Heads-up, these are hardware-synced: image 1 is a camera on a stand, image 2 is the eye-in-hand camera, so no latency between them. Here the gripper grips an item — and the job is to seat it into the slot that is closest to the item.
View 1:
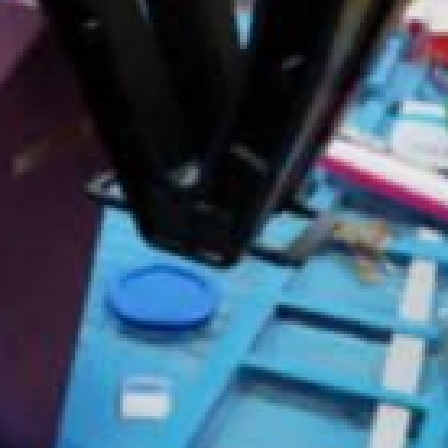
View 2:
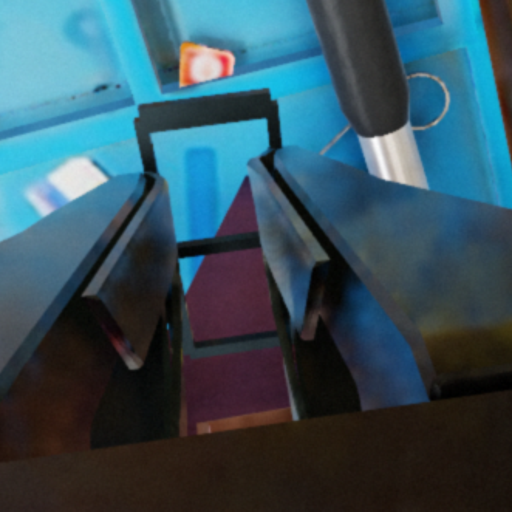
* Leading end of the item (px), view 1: (110, 175)
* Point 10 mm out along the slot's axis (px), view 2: (265, 348)
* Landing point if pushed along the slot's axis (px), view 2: (252, 402)
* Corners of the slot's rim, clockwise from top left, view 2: (208, 422), (341, 399), (344, 412), (209, 436)
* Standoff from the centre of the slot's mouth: 8.1 mm
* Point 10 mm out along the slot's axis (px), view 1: (112, 162)
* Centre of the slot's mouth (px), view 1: (53, 144)
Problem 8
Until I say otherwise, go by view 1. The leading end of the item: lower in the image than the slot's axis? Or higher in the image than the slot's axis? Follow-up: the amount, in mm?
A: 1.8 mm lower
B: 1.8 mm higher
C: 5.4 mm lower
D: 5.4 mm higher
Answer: A
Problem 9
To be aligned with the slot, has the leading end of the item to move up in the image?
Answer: Yes
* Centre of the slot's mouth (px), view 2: (276, 417)
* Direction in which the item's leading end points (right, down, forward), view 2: [0.10, 0.93, 0.37]
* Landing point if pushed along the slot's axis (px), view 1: (63, 160)
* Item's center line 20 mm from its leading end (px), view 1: (234, 215)
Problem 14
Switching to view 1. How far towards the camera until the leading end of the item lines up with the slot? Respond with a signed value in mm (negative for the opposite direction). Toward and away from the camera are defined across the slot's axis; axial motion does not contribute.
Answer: 4.1
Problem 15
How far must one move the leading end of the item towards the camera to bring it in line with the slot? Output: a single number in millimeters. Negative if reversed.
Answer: 4.1
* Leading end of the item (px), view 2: (243, 348)
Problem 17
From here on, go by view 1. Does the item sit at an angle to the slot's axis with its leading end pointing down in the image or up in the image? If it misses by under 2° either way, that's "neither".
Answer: neither
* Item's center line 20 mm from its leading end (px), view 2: (221, 201)
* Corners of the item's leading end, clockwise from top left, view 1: (82, 187), (136, 155), (135, 163), (81, 196)
